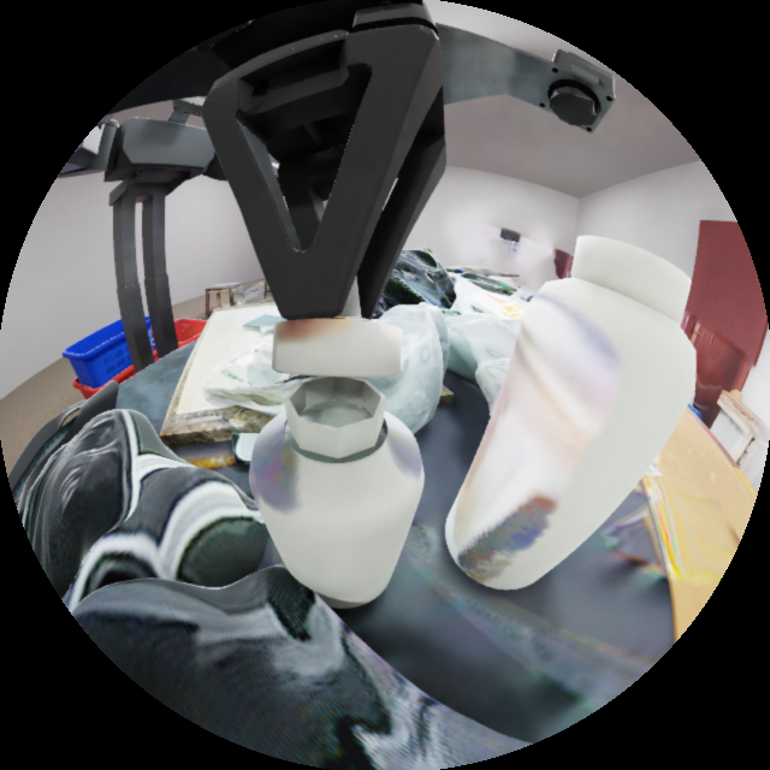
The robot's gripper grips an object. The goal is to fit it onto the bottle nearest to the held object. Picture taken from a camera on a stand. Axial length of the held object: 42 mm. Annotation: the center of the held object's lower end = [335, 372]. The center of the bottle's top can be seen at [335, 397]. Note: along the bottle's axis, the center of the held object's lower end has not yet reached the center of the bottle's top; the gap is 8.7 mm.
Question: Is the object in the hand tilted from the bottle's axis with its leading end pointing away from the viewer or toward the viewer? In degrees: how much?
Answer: 25° toward
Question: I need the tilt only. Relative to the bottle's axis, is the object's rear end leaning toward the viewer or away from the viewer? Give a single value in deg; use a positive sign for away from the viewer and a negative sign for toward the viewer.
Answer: 25
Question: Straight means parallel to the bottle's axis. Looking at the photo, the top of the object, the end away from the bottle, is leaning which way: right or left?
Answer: right
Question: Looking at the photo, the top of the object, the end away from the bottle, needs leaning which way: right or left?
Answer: left
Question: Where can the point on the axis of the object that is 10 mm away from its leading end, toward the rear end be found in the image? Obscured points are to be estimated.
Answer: [337, 338]
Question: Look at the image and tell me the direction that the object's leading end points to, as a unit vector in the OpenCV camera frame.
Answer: [-0.05, 0.99, 0.09]
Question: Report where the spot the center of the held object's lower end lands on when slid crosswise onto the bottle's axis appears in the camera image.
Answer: [335, 372]
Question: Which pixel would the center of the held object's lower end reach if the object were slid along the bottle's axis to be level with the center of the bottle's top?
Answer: [335, 398]
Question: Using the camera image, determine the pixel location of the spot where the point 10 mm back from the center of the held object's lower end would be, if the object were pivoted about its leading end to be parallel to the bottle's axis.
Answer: [336, 340]
